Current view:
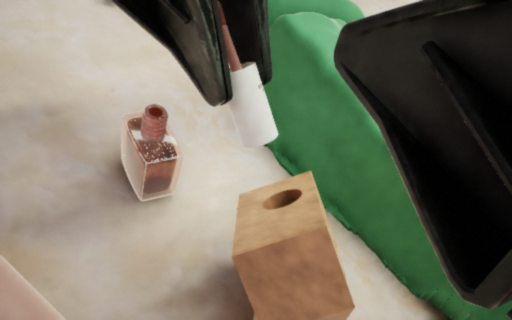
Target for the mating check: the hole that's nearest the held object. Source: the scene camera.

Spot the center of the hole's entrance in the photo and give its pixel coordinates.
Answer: [281, 199]
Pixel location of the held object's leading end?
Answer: [260, 141]
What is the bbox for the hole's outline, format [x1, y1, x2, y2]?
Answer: [261, 189, 302, 209]
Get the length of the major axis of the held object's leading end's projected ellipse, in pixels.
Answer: 38
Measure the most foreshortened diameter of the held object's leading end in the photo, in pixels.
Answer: 11
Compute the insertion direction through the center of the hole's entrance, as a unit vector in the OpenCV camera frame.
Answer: [0.34, 0.90, 0.27]
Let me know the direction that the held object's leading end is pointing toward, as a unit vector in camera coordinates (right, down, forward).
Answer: [0.31, 0.90, 0.31]
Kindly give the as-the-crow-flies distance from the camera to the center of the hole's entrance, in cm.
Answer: 22.0 cm
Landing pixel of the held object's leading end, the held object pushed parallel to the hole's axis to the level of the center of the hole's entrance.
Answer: [280, 195]
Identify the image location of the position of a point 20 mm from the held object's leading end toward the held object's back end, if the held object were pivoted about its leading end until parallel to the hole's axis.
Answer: [243, 95]
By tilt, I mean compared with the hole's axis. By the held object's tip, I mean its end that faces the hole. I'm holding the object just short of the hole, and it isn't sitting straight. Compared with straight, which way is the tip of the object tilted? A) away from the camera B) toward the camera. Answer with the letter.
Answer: A
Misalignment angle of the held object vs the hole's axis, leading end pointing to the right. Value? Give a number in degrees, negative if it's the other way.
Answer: -2
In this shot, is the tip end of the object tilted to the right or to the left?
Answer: It's tilted to the left.
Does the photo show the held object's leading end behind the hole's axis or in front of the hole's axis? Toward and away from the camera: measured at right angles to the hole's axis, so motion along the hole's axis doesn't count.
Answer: Behind
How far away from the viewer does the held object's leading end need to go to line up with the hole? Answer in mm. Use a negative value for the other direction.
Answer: -5.2
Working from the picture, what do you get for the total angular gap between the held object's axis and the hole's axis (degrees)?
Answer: 3
